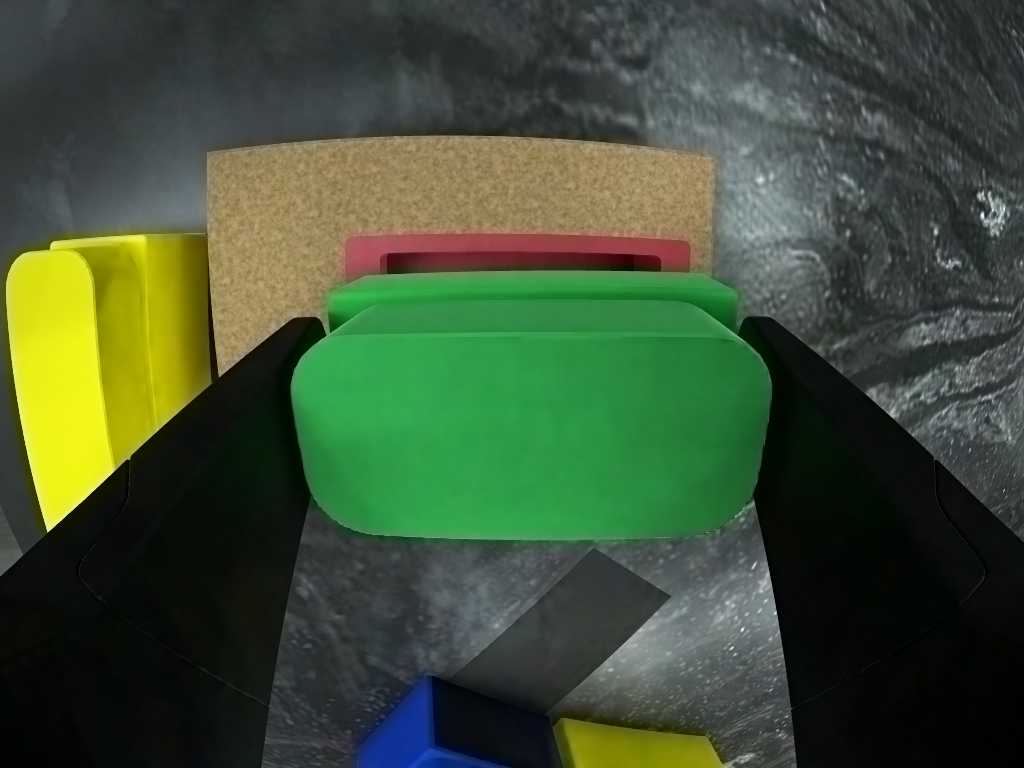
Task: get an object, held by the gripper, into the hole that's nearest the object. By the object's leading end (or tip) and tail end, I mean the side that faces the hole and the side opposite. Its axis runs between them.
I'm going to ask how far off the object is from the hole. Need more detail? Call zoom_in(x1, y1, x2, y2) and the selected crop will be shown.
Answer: zoom_in(240, 60, 840, 660)
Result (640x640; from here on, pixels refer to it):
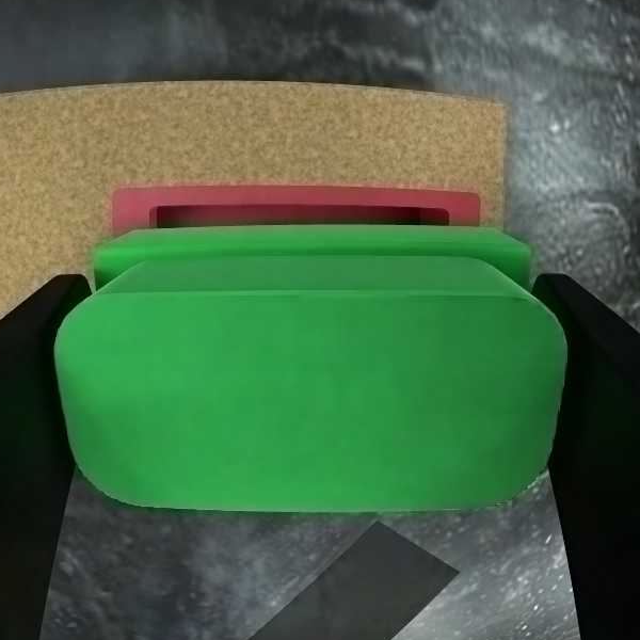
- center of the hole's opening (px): (305, 282)
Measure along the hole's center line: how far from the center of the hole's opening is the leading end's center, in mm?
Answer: Hard to tell when looking along the axis: about 12 to 25 mm. A side view would settle it.
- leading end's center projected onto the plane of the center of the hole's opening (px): (293, 291)
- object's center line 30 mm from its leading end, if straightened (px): (356, 367)
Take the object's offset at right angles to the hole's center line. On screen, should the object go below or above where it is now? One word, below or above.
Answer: above
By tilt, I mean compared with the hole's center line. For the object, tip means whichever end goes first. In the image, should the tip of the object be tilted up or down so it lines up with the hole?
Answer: down
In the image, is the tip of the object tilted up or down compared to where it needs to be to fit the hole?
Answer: up
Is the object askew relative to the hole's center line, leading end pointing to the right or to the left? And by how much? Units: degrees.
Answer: right, 11.0 degrees
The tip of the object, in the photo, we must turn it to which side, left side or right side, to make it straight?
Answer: left
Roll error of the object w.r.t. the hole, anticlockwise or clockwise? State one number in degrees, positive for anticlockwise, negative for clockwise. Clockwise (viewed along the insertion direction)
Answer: 1.8
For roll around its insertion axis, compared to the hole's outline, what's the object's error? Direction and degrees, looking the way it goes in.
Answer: Counterclockwise 1.8°
